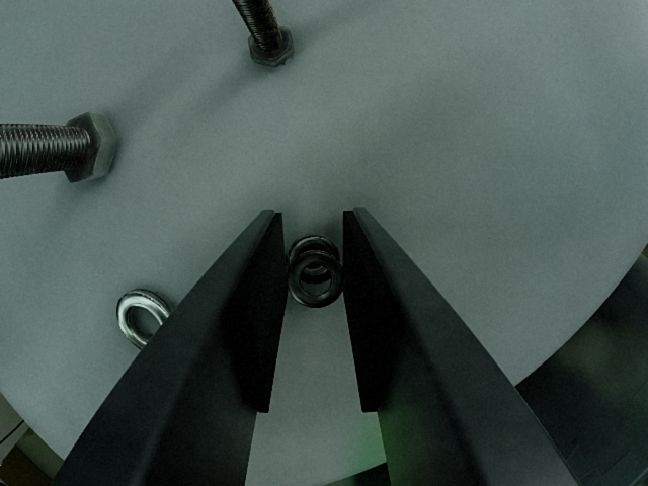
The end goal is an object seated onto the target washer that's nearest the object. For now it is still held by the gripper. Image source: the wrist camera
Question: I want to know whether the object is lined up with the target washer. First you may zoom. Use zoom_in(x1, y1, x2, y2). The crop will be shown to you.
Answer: zoom_in(260, 220, 380, 340)
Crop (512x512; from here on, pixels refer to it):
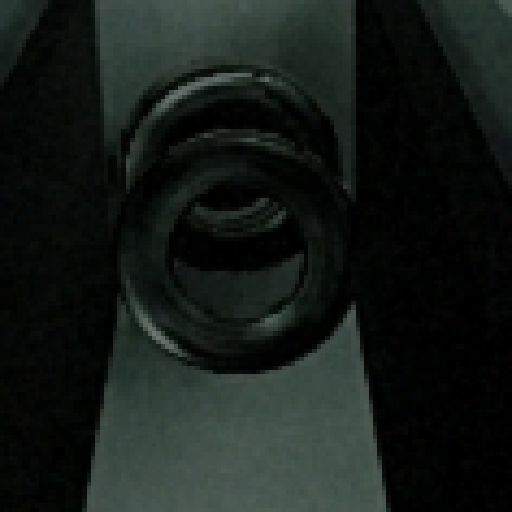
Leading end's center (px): [238, 251]
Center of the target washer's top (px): [231, 174]
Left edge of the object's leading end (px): [114, 243]
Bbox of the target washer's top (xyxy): [120, 67, 342, 275]
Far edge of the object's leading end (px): [230, 368]
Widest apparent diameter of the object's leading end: 247 px
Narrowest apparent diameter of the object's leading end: 237 px
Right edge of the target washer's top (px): [343, 181]
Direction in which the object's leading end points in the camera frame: [-0.02, -0.09, 1.00]
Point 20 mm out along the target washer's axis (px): [224, 262]
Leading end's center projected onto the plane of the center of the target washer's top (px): [240, 199]
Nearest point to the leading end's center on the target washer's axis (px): [227, 224]
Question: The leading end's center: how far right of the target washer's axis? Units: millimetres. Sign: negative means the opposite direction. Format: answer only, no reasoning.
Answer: +1.0
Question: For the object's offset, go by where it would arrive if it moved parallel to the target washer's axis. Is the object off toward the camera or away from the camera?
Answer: away from the camera
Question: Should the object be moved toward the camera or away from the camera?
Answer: toward the camera
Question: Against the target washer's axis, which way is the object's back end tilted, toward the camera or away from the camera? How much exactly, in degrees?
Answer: Toward, 10.3 deg
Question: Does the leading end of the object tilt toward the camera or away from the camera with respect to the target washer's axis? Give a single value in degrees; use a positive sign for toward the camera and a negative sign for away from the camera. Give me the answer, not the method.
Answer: -10.3
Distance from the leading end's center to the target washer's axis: 2.5 mm
